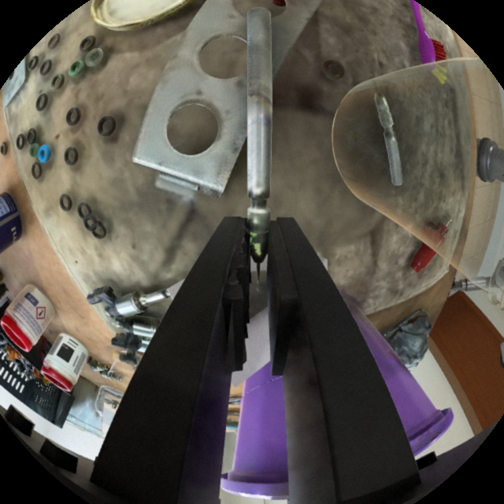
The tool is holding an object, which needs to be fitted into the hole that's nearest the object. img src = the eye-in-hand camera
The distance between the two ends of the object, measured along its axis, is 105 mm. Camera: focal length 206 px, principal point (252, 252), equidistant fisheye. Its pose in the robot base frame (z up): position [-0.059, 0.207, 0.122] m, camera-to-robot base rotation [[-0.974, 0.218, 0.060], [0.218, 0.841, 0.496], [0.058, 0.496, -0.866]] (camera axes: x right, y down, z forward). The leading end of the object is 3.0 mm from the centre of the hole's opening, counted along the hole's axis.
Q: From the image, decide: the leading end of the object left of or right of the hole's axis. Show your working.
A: Leading end at (258, 284), hole at (265, 287)
Gap along the axis ≈ 3.0 mm
Pushed straight in, it lands at (259, 289)
Its miss has a component of 6.6 px left
Scale that way ≈ 2.32 px/mm
Offset = 6.6 / 2.32 = 2.8 mm
Answer: Left

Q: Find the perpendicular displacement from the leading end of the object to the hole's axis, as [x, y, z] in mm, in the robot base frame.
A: [-2.8, 0.0, -0.8]

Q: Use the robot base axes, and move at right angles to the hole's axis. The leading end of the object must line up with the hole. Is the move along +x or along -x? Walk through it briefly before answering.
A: Move right ≈ 2.8 mm, along [-1.00, 0.00, -0.06]
Move farther from the camera ≈ 0.6 mm, along [0.06, 0.00, -1.00]
x: 2.8 × -1.0 + 0.6 × 0.06 = -2.8 mm
Answer: -x

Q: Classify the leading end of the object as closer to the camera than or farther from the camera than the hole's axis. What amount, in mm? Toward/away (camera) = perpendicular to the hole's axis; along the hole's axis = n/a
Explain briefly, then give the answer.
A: Leading end at (258, 284), hole at (265, 287)
Gap along the axis ≈ 3.0 mm
Pushed straight in, it lands at (259, 289)
Its miss has a component of 0.9 px closer to the camera
Scale that way ≈ 1.49 px/mm
Offset = 0.9 / 1.49 = 0.6 mm
Answer: 0.6 mm closer

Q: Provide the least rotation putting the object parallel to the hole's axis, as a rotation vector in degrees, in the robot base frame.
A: [0, 0, 13]

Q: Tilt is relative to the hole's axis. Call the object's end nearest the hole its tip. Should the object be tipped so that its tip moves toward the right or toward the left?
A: Its tip should move toward the right.

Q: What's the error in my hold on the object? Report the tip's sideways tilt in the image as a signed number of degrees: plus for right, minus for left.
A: -12°
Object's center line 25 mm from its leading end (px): (259, 230)
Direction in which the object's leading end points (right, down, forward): [0.00, 0.86, 0.50]
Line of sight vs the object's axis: 51°
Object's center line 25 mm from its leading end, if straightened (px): (243, 231)
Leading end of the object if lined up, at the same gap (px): (264, 282)
